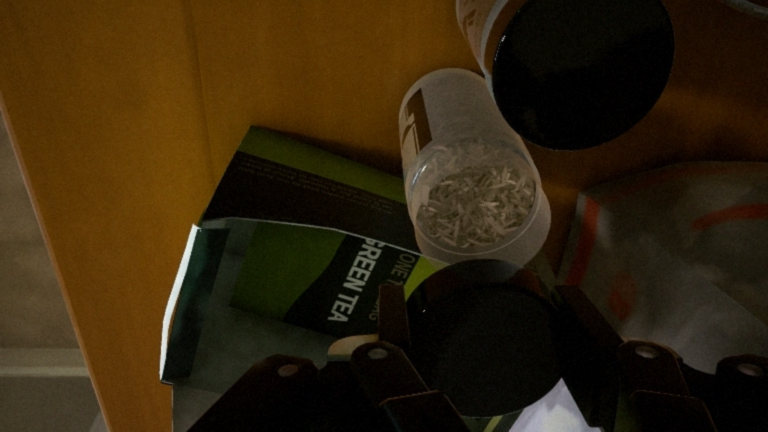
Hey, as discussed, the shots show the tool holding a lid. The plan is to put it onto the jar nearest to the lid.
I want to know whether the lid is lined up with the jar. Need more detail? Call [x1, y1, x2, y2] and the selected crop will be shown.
[260, 42, 650, 432]
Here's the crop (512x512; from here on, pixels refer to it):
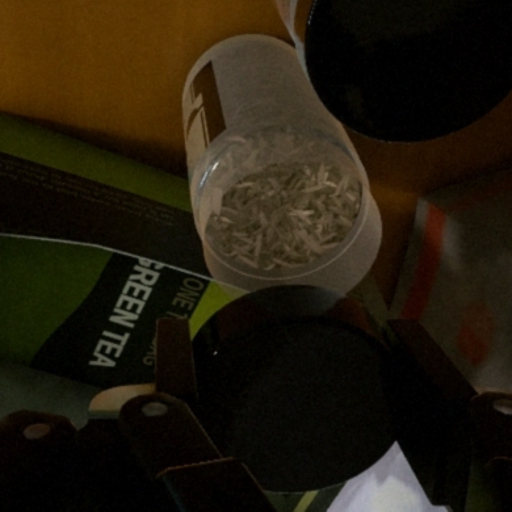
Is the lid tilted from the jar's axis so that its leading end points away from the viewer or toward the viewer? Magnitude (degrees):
Away, 4°
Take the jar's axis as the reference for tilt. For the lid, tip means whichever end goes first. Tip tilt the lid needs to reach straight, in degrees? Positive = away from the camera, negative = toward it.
-4°
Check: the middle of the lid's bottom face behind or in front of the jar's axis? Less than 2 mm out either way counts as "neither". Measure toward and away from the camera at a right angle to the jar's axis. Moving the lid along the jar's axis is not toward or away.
Behind
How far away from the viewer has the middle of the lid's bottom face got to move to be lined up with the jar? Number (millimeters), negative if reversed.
-21
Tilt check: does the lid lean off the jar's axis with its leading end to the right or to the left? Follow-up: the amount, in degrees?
0°
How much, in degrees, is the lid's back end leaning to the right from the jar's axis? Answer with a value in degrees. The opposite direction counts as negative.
0
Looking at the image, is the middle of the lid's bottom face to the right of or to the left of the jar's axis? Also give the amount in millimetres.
Left, 8 mm
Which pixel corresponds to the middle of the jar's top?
[282, 209]
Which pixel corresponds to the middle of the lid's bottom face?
[287, 373]
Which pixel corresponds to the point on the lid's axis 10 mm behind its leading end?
[294, 404]
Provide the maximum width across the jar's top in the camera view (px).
178 px
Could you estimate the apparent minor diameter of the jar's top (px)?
150 px
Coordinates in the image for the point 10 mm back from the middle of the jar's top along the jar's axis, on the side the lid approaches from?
[288, 230]
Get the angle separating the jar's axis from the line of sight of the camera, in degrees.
31°
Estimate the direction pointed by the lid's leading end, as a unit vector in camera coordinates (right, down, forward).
[0.01, -0.45, 0.89]
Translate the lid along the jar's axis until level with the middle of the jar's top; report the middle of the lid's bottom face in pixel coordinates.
[267, 286]
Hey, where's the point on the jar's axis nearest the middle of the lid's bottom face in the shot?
[306, 289]
